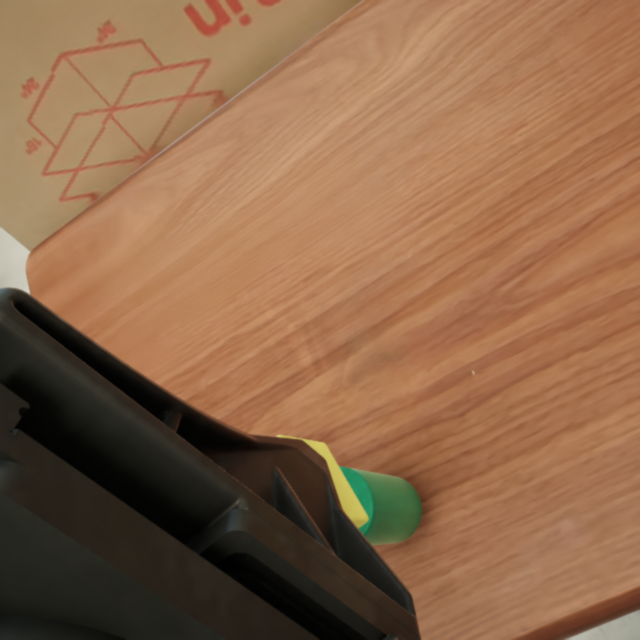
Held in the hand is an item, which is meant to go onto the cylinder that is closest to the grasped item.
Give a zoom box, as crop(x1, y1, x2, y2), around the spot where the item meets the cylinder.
crop(250, 380, 450, 580)
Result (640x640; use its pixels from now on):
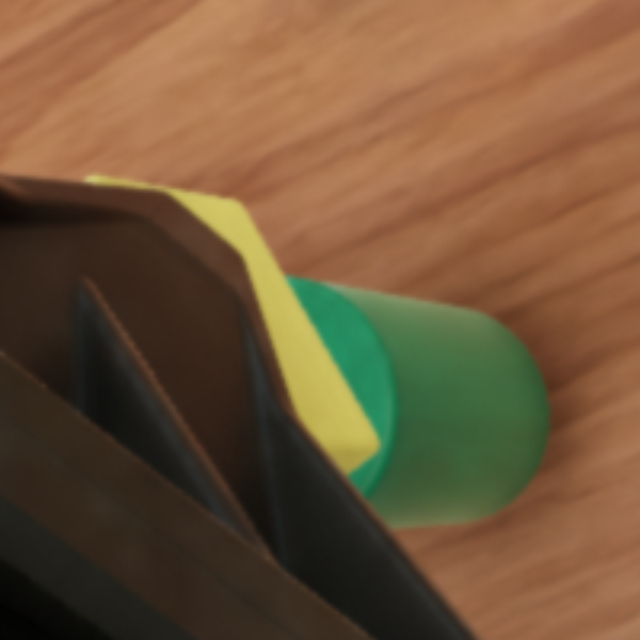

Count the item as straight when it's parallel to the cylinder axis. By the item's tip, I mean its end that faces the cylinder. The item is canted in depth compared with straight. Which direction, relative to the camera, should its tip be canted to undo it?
Away from the camera

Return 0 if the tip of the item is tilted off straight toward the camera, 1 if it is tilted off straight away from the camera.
0

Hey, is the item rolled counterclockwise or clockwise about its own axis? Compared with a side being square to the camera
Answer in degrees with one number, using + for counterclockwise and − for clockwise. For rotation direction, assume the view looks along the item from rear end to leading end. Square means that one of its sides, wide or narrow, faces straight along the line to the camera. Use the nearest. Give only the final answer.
32

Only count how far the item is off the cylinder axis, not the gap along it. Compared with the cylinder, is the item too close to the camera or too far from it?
Too close

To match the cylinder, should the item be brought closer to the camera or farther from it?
Farther
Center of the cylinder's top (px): x=275, y=405
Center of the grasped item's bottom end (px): x=213, y=397
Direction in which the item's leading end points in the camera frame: [0.51, 0.24, 0.83]
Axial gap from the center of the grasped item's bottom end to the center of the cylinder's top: 22.7 mm
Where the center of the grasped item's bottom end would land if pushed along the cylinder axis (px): x=299, y=400
